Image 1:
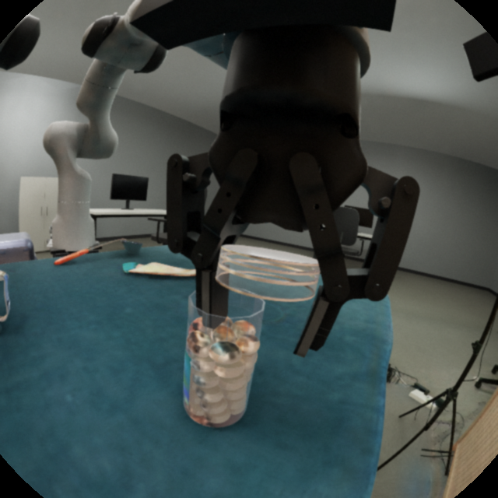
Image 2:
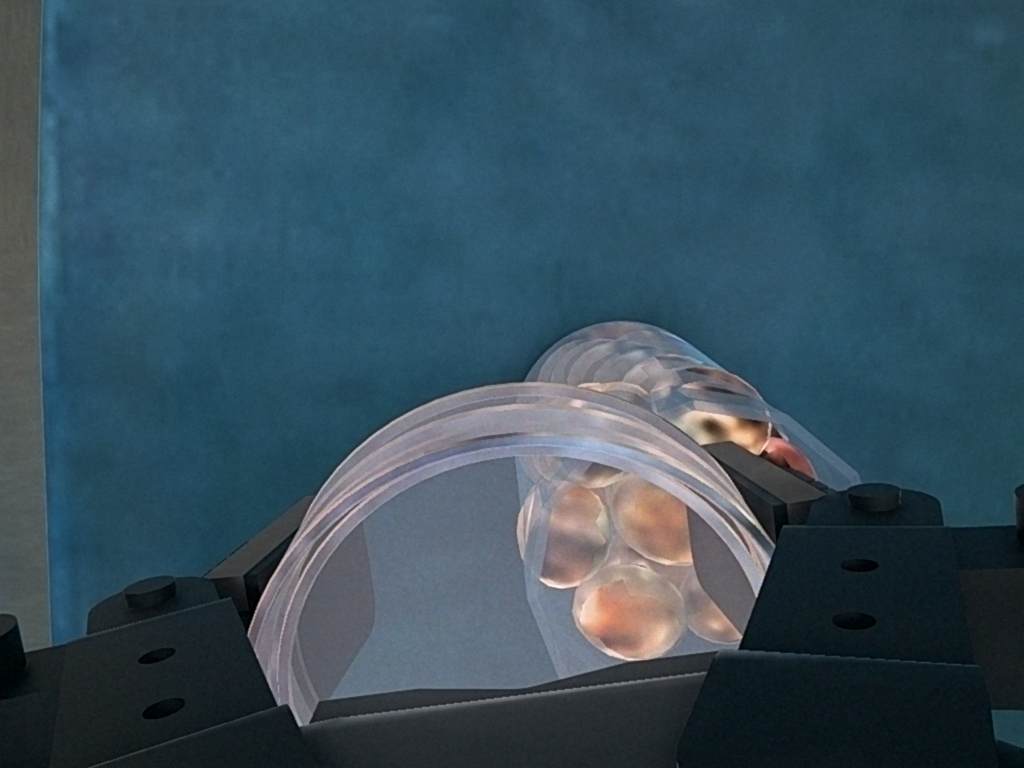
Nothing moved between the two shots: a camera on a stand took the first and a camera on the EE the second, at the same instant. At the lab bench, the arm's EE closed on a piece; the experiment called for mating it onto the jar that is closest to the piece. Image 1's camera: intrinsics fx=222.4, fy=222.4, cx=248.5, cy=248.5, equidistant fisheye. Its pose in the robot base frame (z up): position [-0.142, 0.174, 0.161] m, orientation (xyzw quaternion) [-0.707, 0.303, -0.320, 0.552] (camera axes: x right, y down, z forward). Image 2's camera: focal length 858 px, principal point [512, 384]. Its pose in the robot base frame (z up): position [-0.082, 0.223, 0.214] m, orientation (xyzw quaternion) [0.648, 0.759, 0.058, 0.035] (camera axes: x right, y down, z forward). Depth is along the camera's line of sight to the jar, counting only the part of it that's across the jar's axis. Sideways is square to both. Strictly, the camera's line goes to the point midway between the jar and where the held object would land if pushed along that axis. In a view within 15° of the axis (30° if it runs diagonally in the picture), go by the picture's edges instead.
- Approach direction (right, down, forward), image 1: [-0.12, 0.98, 0.19]
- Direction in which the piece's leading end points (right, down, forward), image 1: [-0.16, 0.98, 0.09]
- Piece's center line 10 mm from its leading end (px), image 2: [533, 663]
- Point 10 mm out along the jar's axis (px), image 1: [228, 285]
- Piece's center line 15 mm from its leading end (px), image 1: [270, 258]
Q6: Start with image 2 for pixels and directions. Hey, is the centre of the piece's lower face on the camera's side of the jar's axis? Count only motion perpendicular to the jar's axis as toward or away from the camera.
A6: Yes
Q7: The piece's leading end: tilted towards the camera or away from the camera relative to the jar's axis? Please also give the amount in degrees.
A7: Towards, 6°
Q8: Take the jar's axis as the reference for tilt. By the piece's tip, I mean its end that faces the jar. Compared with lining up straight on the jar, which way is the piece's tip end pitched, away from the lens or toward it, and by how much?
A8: Toward the lens, 6°
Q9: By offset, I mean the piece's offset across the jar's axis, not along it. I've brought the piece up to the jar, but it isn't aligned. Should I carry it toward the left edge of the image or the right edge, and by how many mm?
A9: The right edge, 22 mm
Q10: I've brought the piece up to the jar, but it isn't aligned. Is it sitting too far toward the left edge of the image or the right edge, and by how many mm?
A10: The left edge, 22 mm
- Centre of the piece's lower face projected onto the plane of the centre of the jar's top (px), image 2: [522, 562]
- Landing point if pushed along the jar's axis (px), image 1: [260, 313]
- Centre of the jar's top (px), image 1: [227, 299]
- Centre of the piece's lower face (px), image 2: [528, 615]
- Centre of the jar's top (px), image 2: [707, 577]
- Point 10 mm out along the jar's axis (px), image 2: [727, 606]
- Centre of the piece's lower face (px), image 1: [265, 284]
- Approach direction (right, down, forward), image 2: [-0.02, -0.13, 0.99]
